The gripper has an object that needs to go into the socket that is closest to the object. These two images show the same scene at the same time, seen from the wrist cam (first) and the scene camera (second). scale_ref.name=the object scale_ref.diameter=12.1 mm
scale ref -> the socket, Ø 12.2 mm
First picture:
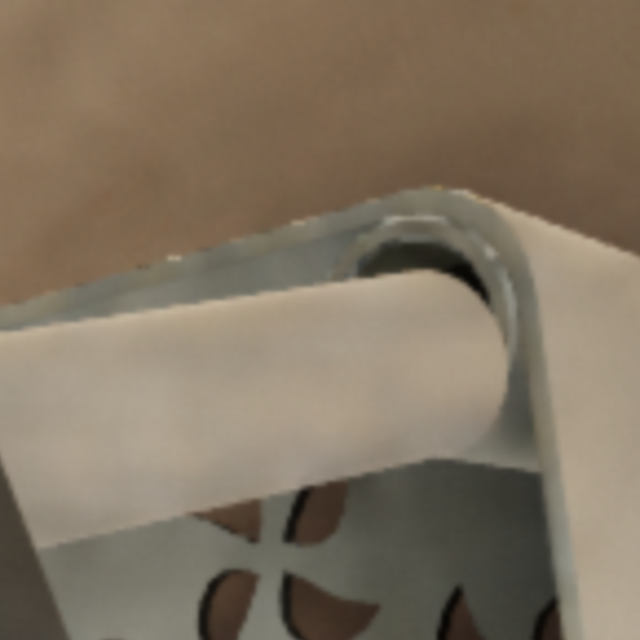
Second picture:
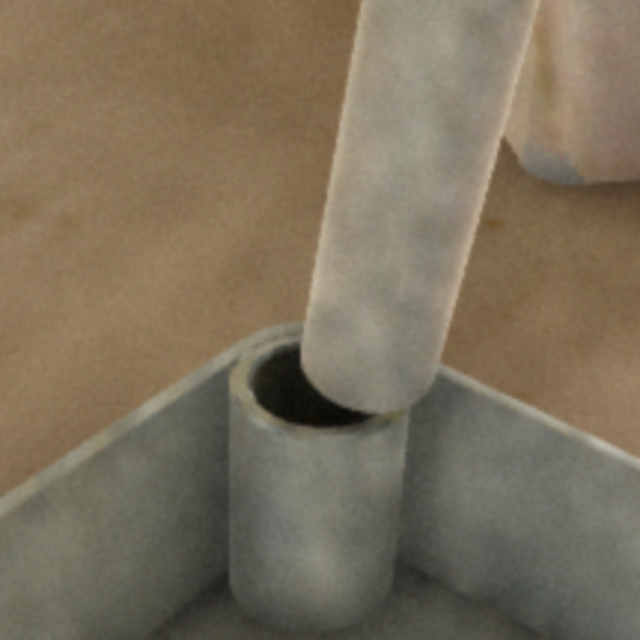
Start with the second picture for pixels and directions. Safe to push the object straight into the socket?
Not yet. Swing the object's tail end 5 degrees left and 12 degrees away from the camera, pivoting on its leading end. Move the object 4 mm left and 1 mm toward the camera. Then slide it straight in.
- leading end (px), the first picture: [433, 362]
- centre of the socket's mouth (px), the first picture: [408, 331]
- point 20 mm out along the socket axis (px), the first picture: [233, 294]
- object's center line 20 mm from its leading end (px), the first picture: [235, 399]
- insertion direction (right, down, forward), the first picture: [0.66, 0.13, 0.74]
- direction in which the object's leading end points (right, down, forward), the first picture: [0.72, -0.09, 0.69]
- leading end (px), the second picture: [368, 363]
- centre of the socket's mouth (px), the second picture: [321, 383]
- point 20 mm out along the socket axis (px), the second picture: [330, 193]
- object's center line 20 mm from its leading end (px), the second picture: [403, 205]
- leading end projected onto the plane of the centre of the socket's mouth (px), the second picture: [366, 382]
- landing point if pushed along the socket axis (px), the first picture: [450, 365]
